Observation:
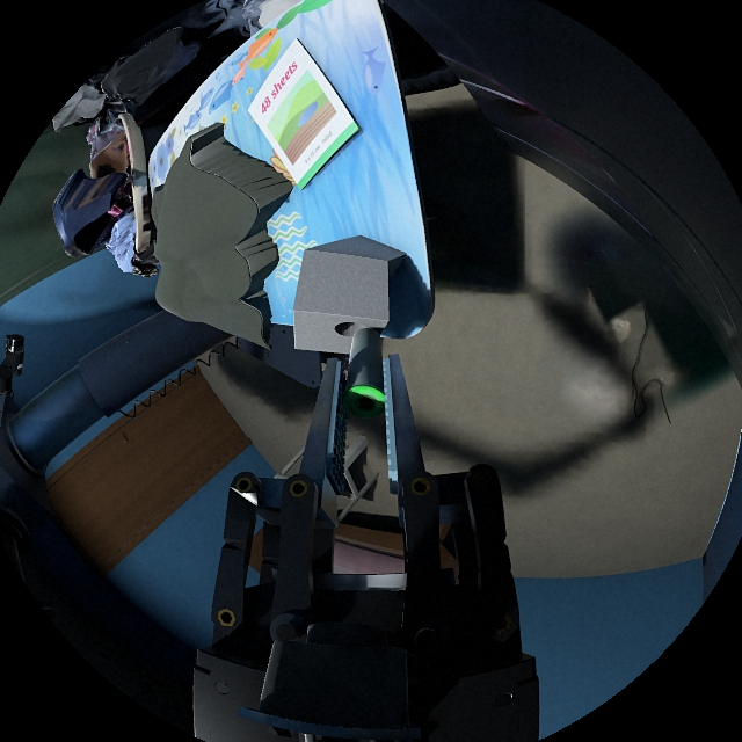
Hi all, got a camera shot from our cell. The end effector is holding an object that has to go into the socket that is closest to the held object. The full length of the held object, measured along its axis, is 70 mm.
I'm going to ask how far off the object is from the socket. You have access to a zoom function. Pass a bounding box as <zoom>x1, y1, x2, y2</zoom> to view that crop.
<zoom>310, 320, 460, 470</zoom>
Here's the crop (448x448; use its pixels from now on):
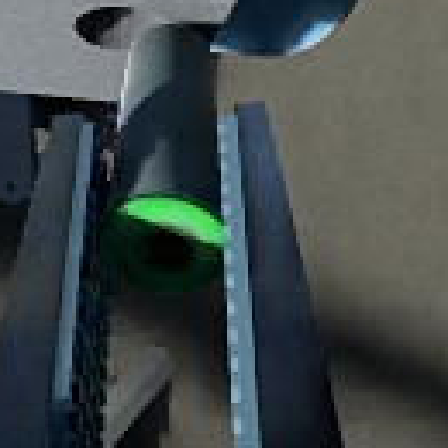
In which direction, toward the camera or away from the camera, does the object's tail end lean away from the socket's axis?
toward
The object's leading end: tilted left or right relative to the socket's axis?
right
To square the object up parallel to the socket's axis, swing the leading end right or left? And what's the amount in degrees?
left, 2°
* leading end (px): (170, 57)
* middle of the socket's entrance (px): (123, 29)
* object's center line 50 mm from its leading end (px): (164, 183)
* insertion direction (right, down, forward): [0.01, -0.94, 0.33]
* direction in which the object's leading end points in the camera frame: [0.01, -0.53, 0.85]
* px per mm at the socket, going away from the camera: 2.0
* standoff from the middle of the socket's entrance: 7 mm
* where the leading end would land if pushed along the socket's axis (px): (171, 31)
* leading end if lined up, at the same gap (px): (122, 55)
